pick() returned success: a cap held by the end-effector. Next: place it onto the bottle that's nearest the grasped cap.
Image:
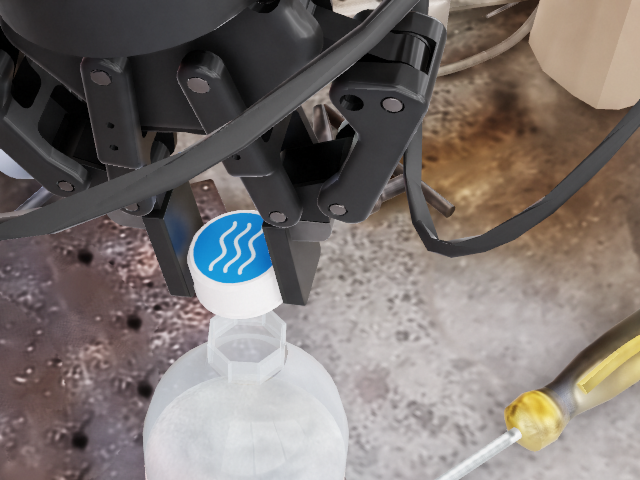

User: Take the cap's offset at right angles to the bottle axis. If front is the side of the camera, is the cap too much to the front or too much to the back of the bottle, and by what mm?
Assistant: Too much to the front, 3.2 mm.
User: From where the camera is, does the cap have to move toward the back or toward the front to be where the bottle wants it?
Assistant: back
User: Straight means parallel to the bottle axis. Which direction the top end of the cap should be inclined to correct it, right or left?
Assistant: It should be inclined to the right.
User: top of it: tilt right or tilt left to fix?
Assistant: right
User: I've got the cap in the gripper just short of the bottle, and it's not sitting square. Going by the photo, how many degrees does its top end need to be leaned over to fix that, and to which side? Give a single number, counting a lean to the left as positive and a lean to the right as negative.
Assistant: -10.6°
